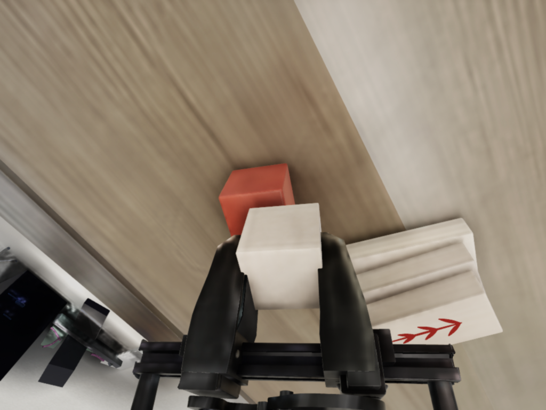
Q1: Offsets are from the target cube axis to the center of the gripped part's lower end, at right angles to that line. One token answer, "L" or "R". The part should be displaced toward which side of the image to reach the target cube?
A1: L
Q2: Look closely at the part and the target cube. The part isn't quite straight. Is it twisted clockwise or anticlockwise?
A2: clockwise
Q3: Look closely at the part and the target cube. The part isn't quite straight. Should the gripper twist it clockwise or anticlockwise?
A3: anticlockwise
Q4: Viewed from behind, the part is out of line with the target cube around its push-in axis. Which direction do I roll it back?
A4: Counterclockwise
